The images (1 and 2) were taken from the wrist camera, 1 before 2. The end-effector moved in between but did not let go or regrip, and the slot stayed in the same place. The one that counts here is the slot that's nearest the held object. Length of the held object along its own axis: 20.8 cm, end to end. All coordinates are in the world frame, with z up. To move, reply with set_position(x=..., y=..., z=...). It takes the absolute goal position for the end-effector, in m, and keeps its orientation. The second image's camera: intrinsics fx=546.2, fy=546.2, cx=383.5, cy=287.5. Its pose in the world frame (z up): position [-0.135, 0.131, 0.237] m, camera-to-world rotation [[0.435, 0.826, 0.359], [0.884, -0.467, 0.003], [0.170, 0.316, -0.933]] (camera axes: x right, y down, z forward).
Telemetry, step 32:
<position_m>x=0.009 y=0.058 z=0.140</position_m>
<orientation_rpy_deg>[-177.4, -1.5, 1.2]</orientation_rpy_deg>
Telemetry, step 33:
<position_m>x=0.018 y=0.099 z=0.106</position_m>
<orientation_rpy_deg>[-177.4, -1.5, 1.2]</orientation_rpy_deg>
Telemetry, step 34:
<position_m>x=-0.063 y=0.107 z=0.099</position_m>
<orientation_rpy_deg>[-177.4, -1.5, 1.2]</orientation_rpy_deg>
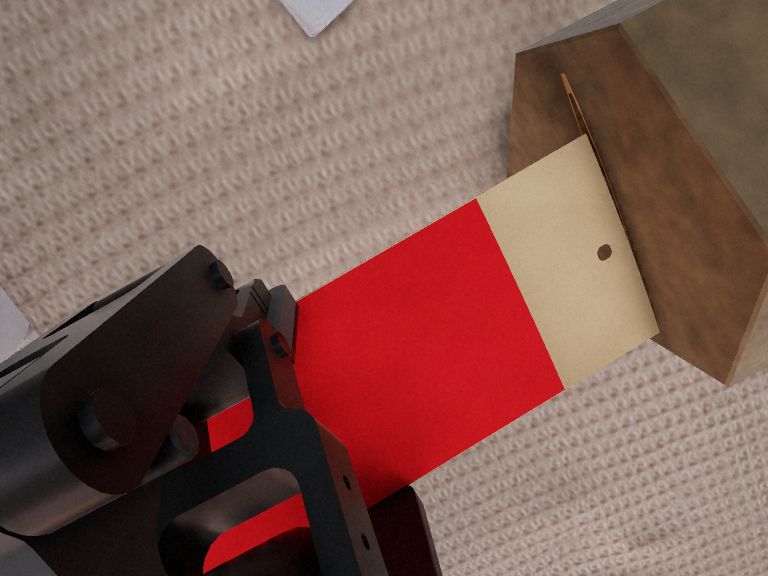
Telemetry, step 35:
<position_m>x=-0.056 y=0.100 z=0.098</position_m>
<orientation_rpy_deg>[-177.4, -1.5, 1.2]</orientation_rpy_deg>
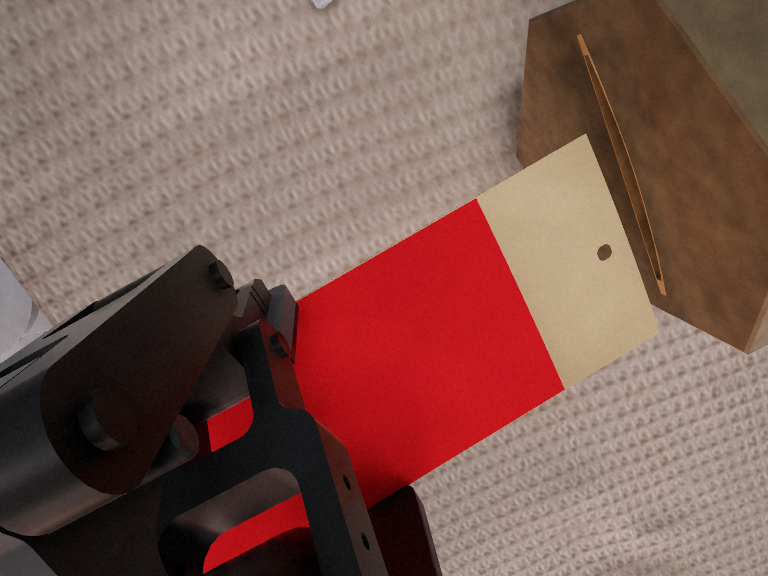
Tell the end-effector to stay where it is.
set_position(x=-0.056, y=0.100, z=0.098)

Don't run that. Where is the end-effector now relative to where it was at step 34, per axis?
x=0.007 y=-0.007 z=-0.001
